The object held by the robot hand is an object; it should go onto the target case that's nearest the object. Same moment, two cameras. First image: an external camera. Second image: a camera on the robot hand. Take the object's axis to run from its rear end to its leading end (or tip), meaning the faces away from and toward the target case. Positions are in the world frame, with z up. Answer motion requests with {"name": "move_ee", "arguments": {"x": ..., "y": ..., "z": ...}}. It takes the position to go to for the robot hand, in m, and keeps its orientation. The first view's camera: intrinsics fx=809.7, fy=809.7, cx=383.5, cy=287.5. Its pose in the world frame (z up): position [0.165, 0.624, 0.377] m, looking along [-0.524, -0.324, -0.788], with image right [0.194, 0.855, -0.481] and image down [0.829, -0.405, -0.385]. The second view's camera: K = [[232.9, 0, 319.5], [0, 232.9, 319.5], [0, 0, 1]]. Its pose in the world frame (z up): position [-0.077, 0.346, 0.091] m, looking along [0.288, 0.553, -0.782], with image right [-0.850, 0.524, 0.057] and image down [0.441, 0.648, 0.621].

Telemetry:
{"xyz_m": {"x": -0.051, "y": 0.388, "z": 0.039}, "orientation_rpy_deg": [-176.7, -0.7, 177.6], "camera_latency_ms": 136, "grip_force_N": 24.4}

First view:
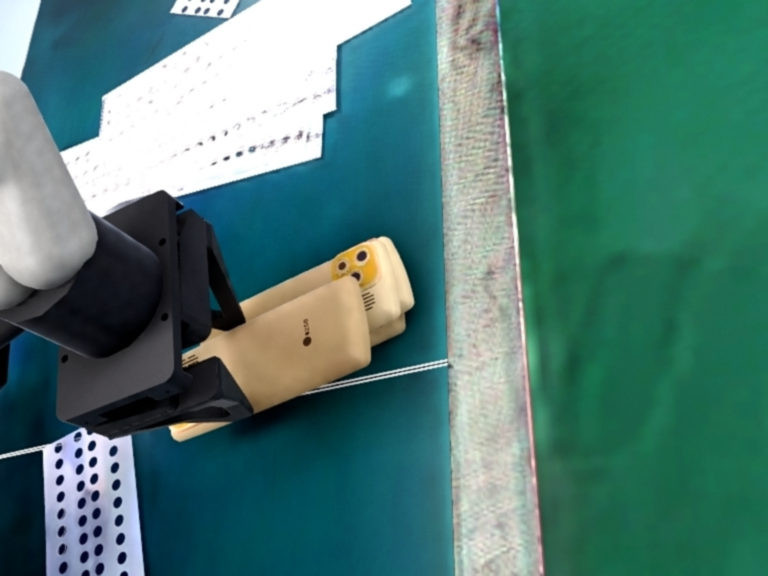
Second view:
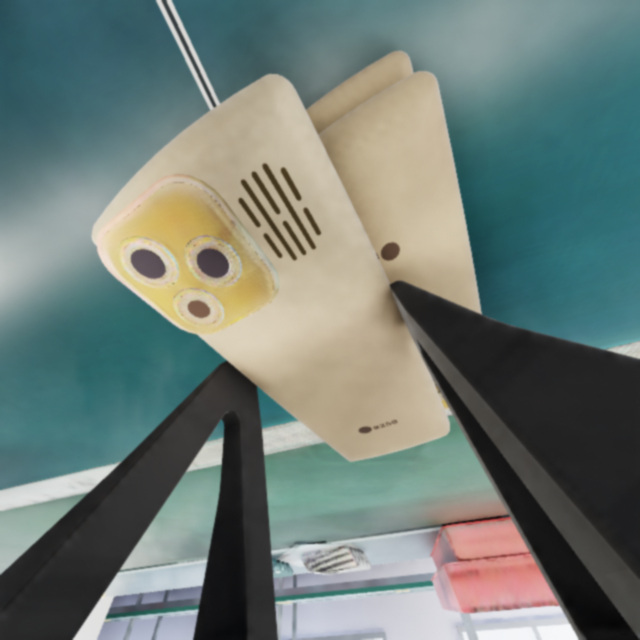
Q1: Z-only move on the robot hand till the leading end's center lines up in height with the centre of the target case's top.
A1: {"name": "move_ee", "arguments": {"x": -0.051, "y": 0.388, "z": 0.031}}
